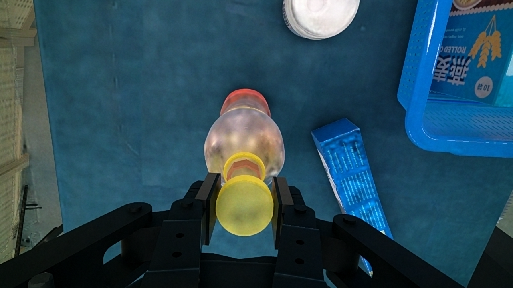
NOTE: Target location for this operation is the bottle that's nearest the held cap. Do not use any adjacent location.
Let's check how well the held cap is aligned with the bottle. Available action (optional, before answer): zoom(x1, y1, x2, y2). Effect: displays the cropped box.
zoom(190, 110, 340, 260)
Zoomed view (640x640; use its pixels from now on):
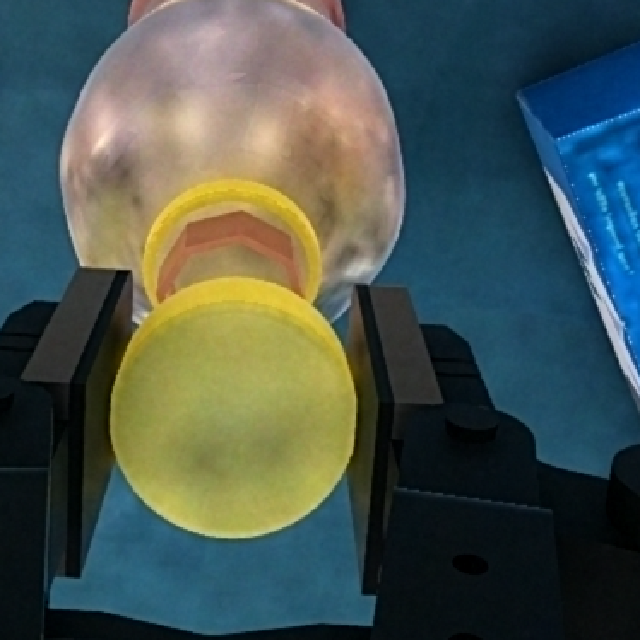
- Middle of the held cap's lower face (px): (235, 386)
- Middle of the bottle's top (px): (231, 303)
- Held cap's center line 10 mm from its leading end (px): (234, 412)
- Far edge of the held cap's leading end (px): (233, 495)
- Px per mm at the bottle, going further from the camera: 5.6
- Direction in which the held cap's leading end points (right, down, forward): [-0.03, -0.11, 0.99]
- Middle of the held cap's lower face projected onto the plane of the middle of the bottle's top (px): (236, 262)
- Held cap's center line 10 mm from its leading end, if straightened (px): (234, 429)
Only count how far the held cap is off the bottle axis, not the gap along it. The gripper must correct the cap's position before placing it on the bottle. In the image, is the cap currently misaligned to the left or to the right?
To the right
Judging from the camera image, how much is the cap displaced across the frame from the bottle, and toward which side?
0.7 mm toward the right
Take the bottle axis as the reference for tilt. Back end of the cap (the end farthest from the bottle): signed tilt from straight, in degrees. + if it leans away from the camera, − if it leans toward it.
-13°
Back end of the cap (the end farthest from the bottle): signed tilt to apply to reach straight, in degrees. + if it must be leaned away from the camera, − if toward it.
13°
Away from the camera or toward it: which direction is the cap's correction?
Away from the camera.
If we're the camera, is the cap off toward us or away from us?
toward us
